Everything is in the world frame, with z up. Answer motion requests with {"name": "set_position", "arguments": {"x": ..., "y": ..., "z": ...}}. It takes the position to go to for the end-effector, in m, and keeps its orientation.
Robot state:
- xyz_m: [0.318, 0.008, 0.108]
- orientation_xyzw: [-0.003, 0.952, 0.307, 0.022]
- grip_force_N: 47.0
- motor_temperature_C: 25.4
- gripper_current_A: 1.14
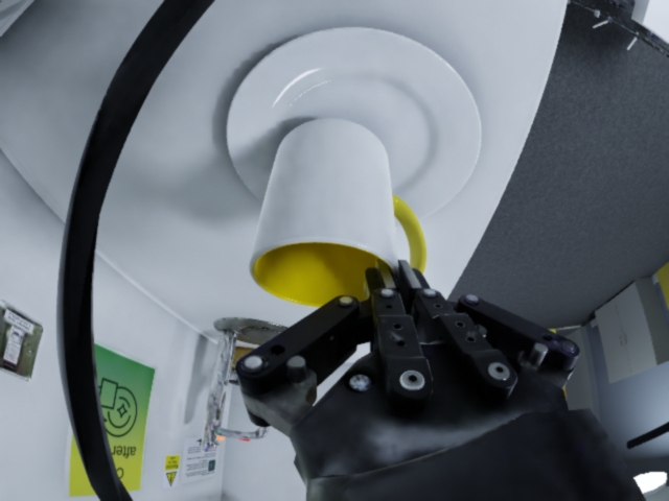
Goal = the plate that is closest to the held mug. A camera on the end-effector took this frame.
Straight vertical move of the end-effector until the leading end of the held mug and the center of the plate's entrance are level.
{"name": "set_position", "arguments": {"x": 0.318, "y": 0.008, "z": 0.107}}
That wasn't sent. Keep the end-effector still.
{"name": "set_position", "arguments": {"x": 0.318, "y": 0.008, "z": 0.108}}
